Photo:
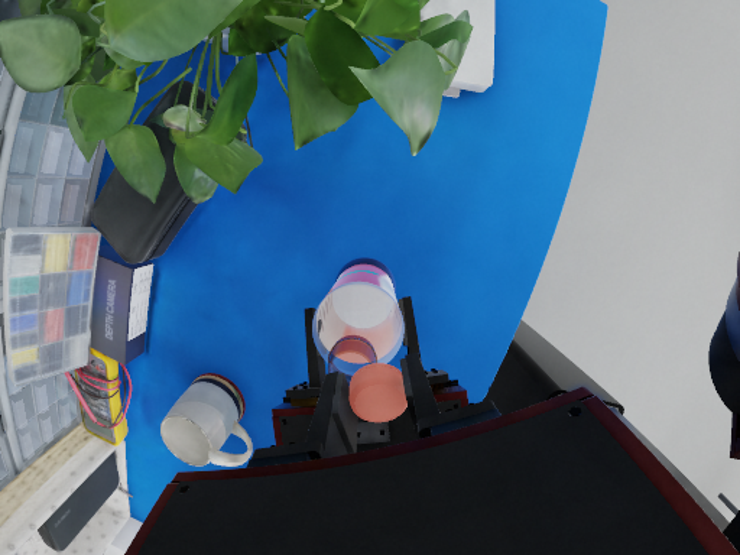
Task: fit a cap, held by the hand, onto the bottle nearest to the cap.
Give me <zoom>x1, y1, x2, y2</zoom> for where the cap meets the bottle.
<zoom>310, 290, 480, 460</zoom>
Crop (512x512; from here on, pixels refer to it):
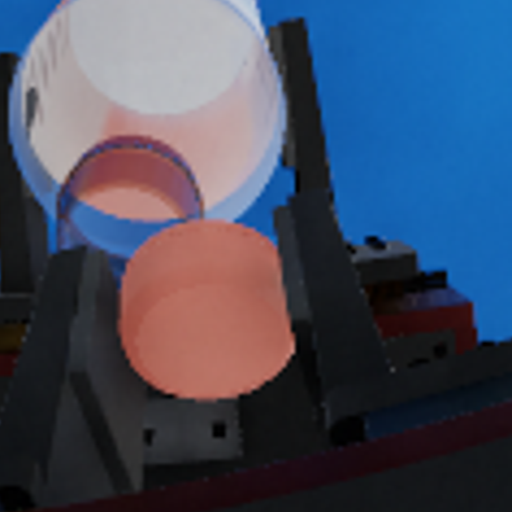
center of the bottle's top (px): (125, 246)
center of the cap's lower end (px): (206, 285)
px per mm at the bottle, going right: 5.6
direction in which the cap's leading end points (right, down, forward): [-0.03, -0.37, 0.93]
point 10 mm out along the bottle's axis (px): (121, 271)
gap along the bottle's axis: 5.6 mm
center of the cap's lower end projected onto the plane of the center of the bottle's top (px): (206, 270)
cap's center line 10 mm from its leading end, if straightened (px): (206, 313)
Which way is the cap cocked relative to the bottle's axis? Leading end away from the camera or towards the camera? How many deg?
towards, 11 degrees
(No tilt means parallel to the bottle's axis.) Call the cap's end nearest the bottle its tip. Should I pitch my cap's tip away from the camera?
Yes.
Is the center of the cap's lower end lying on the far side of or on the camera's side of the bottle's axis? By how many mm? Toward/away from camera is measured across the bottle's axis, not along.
far side, 3.9 mm
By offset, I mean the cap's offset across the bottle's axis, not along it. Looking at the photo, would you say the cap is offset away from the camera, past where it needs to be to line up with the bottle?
Yes
